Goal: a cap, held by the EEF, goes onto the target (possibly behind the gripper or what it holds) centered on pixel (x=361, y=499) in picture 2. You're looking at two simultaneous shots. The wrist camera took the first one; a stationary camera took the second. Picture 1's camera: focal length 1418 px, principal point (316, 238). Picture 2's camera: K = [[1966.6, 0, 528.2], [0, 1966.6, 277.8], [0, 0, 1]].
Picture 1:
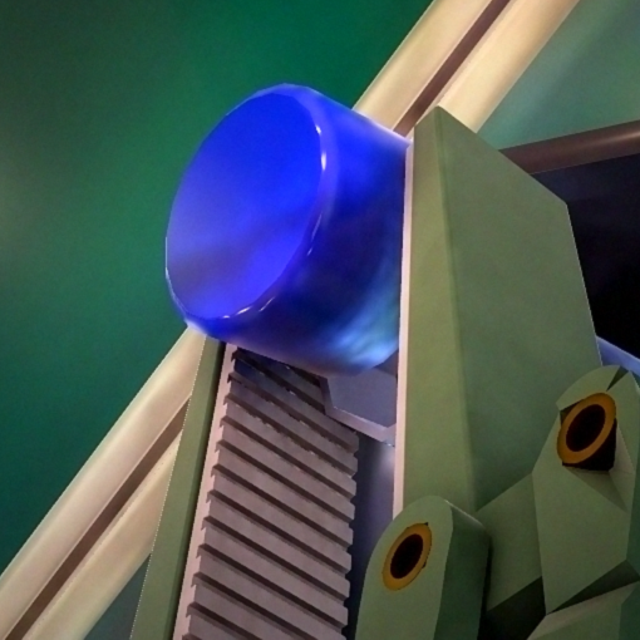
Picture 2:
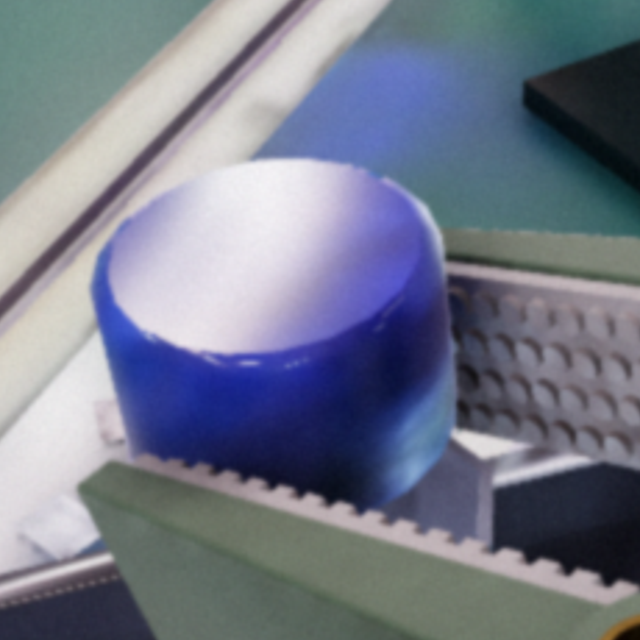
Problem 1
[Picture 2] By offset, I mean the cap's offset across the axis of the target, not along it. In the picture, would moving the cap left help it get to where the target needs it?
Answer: No
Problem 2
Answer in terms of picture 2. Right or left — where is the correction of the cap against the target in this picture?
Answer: Right
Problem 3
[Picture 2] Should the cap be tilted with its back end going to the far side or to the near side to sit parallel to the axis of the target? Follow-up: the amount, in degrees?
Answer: Far side, 2°
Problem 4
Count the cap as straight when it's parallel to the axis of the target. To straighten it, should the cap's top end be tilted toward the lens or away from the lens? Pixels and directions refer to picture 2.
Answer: Away from the lens, 2 degrees.
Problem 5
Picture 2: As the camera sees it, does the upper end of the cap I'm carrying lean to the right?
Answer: No
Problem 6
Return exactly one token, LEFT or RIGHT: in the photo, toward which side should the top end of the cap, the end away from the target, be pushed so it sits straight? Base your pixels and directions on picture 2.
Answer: RIGHT
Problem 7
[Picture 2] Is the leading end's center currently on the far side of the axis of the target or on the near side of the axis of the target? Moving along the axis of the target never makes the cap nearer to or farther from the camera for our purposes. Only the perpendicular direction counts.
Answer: Far side
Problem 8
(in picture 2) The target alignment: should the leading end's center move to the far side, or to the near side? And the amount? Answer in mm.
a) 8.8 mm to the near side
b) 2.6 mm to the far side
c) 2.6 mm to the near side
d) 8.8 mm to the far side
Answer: a
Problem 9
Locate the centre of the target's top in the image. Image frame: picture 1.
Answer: (393, 335)
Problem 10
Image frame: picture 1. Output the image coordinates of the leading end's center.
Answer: (359, 256)
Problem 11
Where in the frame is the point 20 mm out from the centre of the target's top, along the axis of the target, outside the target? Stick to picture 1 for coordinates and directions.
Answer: (294, 290)
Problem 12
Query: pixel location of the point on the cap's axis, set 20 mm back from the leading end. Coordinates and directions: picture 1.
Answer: (249, 208)
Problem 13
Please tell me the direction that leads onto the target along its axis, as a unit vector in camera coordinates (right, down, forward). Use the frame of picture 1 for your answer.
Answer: [0.65, 0.33, 0.68]
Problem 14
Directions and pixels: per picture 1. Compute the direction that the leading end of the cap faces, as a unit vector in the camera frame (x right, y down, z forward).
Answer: [0.73, 0.32, 0.61]
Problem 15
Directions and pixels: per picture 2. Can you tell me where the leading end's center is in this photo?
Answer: (293, 413)
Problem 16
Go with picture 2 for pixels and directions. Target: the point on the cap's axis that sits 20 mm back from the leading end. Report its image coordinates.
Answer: (267, 263)
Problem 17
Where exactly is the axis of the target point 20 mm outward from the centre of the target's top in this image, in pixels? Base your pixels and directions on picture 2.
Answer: (361, 347)
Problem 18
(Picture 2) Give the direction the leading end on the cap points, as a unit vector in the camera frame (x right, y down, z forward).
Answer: [0.05, 0.77, 0.63]
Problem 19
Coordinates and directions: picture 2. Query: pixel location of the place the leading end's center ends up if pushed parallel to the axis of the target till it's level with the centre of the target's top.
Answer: (294, 443)
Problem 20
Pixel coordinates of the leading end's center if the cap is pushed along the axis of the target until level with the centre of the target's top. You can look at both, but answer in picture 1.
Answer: (378, 266)
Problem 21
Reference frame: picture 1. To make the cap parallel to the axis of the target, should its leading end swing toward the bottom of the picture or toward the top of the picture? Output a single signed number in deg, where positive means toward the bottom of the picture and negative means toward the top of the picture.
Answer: 3
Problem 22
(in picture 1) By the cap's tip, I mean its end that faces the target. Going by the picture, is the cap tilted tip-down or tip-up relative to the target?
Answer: tip-up
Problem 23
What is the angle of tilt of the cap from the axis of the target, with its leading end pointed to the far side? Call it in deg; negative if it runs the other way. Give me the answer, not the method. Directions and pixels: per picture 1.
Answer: -6
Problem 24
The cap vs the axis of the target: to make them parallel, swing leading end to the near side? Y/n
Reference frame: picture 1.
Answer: No
